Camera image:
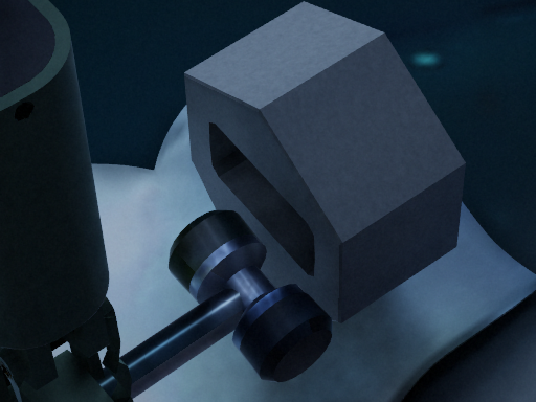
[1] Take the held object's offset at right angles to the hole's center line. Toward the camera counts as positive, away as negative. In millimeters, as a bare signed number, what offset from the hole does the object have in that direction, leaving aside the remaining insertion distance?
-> 2.3
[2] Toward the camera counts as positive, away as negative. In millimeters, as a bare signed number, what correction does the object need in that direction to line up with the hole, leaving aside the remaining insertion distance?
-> -2.3
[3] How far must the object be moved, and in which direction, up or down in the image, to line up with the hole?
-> 24.3 mm up
